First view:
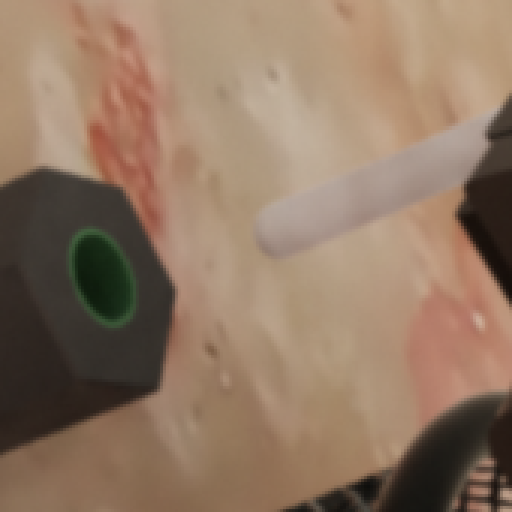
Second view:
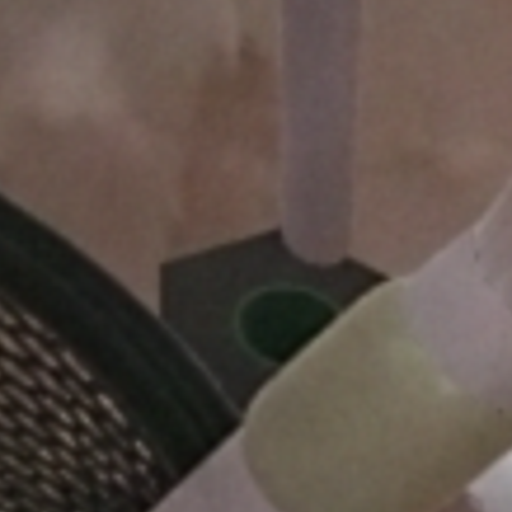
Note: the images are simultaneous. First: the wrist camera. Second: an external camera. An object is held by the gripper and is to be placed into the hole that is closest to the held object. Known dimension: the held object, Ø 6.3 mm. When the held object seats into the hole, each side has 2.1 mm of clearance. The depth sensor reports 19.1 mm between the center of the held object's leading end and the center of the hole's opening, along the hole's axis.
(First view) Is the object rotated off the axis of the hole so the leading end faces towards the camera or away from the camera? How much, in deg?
0 deg
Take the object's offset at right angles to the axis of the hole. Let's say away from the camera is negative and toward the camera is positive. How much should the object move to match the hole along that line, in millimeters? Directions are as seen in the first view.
+2.6 mm
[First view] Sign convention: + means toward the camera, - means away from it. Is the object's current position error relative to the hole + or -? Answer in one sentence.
The error is -.
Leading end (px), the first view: (258, 240)
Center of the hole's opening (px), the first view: (103, 277)
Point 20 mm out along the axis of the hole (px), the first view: (243, 215)
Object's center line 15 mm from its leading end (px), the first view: (369, 192)
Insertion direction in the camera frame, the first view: [-0.83, 0.42, 0.37]
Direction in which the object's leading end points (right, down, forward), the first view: [-0.83, 0.42, 0.38]
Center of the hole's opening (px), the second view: (293, 327)
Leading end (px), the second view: (318, 251)
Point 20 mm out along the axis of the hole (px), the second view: (293, 213)
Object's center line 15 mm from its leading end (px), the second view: (319, 146)
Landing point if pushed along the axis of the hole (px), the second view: (315, 355)
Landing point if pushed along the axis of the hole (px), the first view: (125, 297)
